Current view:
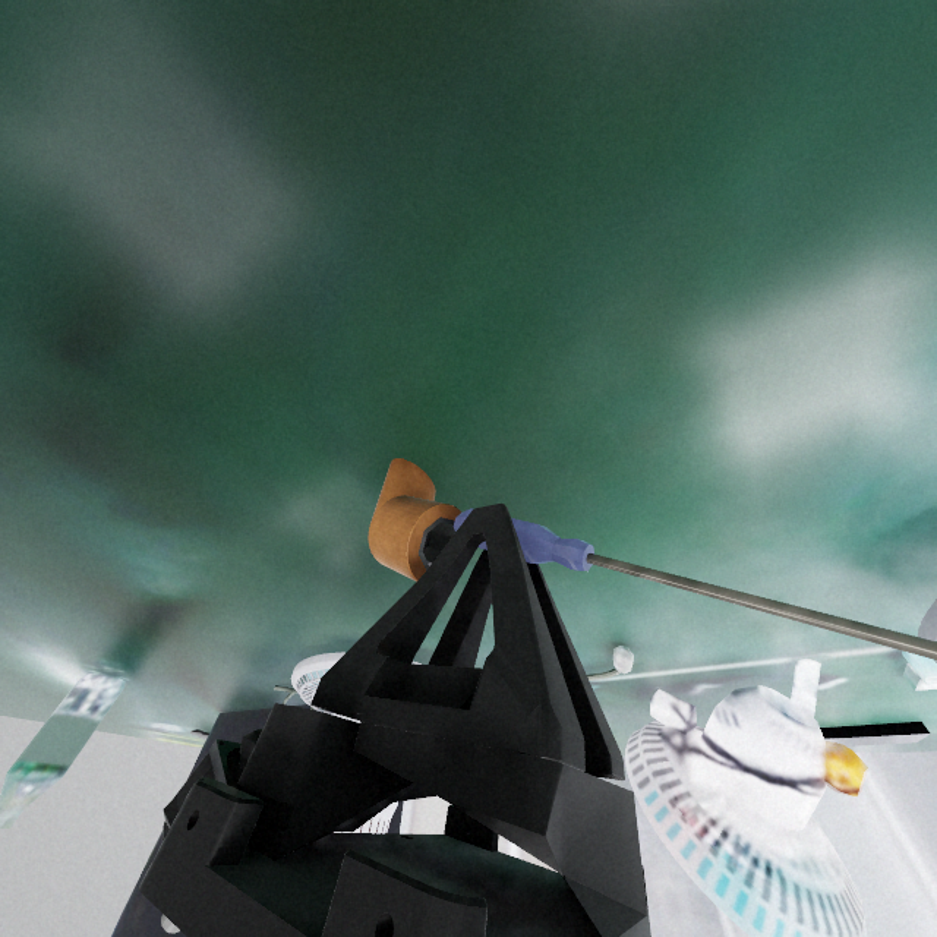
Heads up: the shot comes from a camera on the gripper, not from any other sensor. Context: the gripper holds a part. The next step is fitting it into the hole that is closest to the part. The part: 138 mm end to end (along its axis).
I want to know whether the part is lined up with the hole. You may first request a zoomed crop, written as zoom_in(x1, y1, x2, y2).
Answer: zoom_in(360, 400, 570, 610)
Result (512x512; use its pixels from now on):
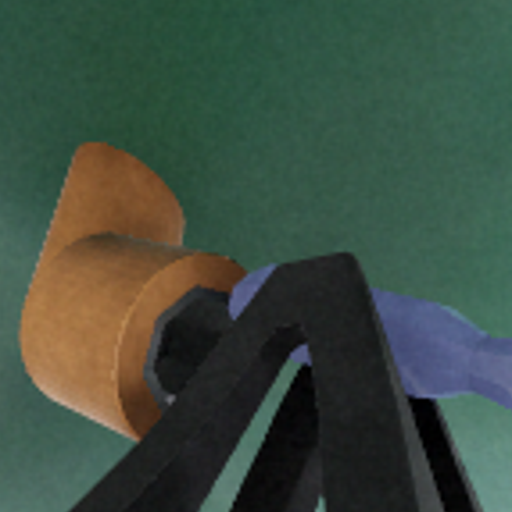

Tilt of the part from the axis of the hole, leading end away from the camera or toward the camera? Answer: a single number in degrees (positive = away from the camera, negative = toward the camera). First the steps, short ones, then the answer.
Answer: If it were straight, the part would be seen about 46° from end-on
It's seen about 47° from end-on
Its back end leans 47 - 46 = 1° away from the camera, so its leading end points toward the camera
=> -1

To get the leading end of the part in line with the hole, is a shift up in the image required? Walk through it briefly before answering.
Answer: Leading end at (248, 301), hole at (198, 352)
Gap along the axis ≈ 2.0 mm
Pushed straight in, it lands at (240, 299)
Its miss has a component of 62.8 px up in the image
Scale that way ≈ 5.68 px/mm
Offset = 62.8 / 5.68 = 11.1 mm
=> No

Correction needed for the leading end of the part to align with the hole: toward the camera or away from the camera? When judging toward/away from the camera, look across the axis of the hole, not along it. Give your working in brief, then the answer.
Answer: Leading end at (248, 301), hole at (198, 352)
Gap along the axis ≈ 2.0 mm
Pushed straight in, it lands at (240, 299)
Its miss has a component of 24.7 px away from the camera
Scale that way ≈ 4.0 px/mm
Offset = 24.7 / 4.0 = 6.2 mm
=> Toward

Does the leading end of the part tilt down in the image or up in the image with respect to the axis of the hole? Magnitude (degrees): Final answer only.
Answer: 0°
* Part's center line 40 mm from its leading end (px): (440, 352)
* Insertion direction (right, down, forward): [-0.71, -0.07, 0.70]
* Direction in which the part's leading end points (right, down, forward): [-0.72, -0.07, 0.69]
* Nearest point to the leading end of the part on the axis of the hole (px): (206, 355)
